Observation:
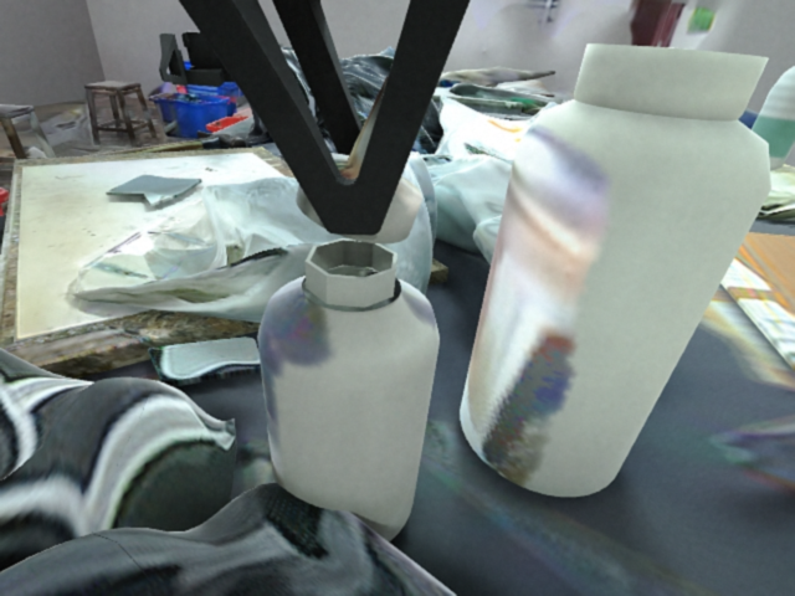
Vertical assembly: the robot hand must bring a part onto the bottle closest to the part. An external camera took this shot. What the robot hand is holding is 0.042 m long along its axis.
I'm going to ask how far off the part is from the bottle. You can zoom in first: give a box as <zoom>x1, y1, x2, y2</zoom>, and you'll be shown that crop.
<zoom>260, 170, 440, 350</zoom>
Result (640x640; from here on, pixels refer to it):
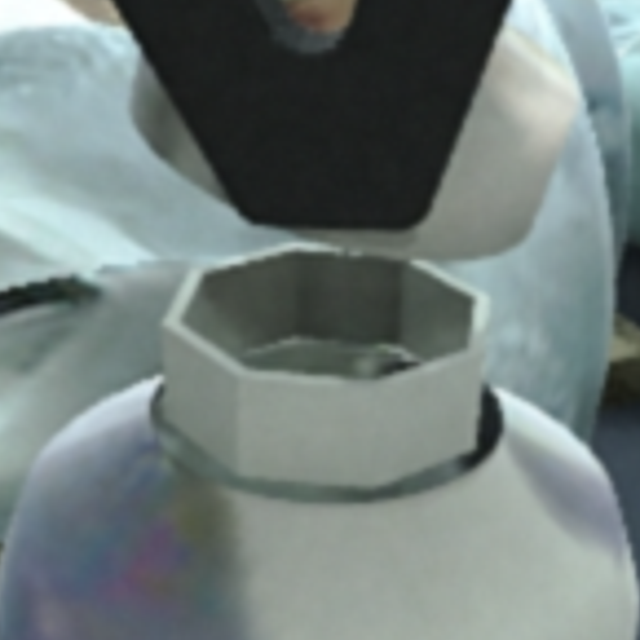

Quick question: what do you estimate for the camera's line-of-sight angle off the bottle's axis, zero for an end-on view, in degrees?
64°

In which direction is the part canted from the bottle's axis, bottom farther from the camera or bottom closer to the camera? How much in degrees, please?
farther, 2°

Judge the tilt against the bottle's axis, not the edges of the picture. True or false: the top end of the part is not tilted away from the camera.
True

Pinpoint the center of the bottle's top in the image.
[331, 308]

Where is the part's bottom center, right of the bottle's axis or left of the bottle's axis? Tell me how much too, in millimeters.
0 mm

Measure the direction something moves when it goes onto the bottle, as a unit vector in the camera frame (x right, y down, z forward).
[-0.07, 0.85, 0.52]

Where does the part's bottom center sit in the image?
[336, 162]

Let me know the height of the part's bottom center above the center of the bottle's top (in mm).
14 mm
